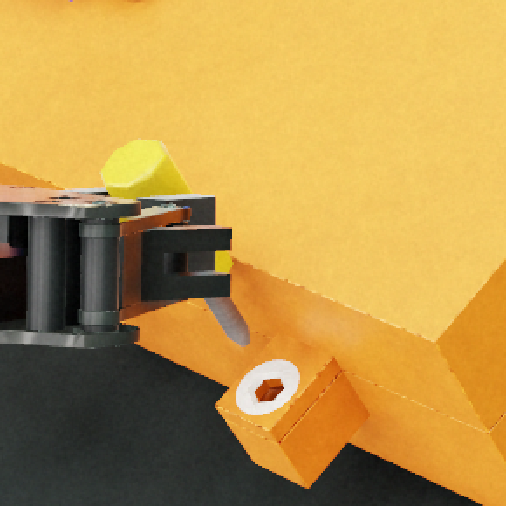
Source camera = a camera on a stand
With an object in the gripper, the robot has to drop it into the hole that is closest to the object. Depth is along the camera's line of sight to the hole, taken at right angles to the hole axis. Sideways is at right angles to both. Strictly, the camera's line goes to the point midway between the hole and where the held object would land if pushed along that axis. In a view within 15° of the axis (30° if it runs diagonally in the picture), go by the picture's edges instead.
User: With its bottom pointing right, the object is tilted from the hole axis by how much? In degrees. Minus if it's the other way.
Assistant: -1

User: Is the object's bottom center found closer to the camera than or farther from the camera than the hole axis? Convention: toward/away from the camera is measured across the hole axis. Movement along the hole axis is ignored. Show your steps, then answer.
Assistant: Bottom at [245, 343], hole at [267, 387]
Gap along the axis ≈ 7.1 mm
Pushed straight in, it lands at [259, 364]
Its miss has a component of 24.0 px farther from the camera
Scale that way ≈ 3.07 px/mm
Offset = 24.0 / 3.07 = 7.8 mm
So: Farther

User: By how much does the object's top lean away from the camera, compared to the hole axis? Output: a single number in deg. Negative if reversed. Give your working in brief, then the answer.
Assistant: If it were straight, the object would be seen about 49° from end-on
It's seen about 51° from end-on
Its top leans 51 - 49 = 2° farther from the camera, so its bottom points closer to the camera
So: +2
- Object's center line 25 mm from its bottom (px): [196, 265]
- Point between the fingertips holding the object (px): [162, 234]
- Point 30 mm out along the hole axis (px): [207, 297]
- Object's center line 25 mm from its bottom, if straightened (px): [195, 267]
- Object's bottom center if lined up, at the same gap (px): [253, 366]
